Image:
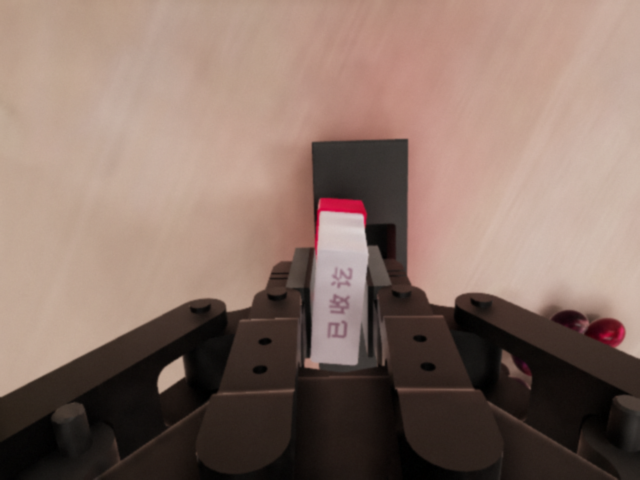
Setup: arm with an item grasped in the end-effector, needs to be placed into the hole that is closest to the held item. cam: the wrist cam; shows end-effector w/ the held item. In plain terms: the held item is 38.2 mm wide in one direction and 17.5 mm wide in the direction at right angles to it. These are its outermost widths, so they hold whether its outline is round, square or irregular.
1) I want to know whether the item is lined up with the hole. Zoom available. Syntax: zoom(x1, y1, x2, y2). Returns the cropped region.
zoom(210, 50, 510, 350)
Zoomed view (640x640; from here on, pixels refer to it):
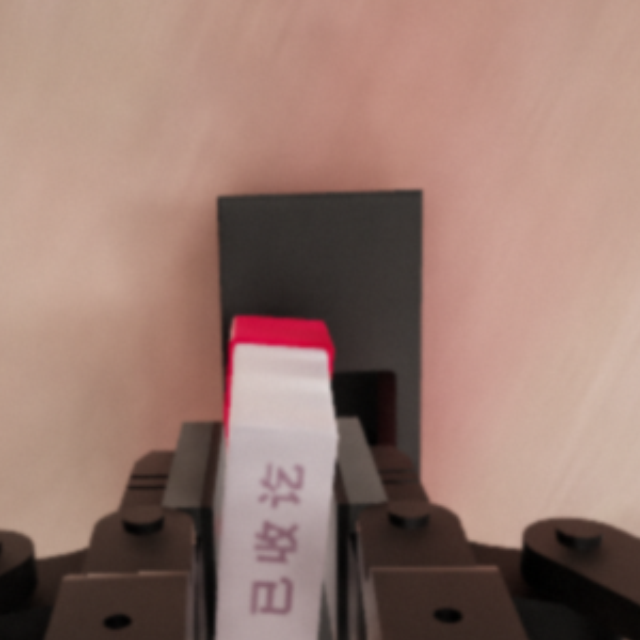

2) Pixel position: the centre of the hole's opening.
(346, 471)

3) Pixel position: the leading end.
(270, 414)

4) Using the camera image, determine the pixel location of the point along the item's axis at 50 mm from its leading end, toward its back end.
(273, 512)

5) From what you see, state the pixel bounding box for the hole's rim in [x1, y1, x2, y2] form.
[294, 370, 396, 569]

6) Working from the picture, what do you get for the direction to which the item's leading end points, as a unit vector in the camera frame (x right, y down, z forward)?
[0.03, -0.27, 0.96]

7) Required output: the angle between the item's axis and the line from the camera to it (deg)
16 degrees

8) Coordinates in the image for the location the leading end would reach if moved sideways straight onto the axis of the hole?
(347, 476)

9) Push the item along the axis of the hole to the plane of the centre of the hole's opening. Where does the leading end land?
(270, 411)

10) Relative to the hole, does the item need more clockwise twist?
No.

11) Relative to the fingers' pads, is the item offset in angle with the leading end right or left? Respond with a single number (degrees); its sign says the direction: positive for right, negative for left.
0

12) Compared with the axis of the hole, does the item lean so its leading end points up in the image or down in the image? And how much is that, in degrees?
up, 5 degrees

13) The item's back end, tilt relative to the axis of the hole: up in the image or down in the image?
down

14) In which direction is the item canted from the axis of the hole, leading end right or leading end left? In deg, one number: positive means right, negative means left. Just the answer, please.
0

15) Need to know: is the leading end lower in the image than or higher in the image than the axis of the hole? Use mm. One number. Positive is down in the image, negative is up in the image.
-12.2
